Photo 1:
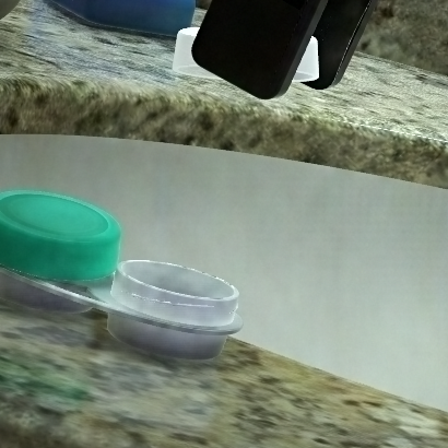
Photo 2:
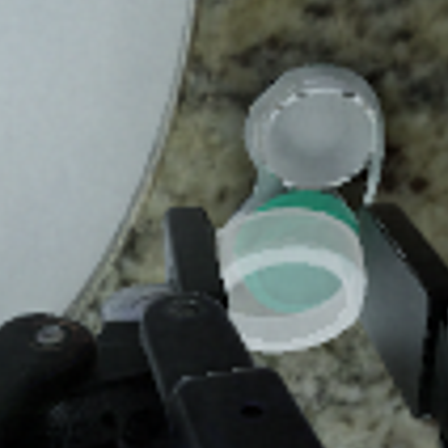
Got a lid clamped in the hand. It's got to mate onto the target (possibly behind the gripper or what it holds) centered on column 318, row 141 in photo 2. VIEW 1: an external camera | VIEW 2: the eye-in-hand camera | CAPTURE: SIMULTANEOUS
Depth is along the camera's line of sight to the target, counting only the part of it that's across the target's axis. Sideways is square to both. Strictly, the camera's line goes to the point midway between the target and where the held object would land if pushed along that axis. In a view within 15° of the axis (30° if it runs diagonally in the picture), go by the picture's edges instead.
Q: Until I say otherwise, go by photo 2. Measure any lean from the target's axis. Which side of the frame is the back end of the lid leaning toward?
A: Left

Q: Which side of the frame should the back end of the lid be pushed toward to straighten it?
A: Right

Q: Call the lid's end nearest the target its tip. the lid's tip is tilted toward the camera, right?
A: yes

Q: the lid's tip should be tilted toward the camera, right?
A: no

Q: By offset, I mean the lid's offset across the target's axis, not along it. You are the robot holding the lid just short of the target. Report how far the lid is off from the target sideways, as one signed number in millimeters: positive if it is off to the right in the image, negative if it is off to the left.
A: -16 mm
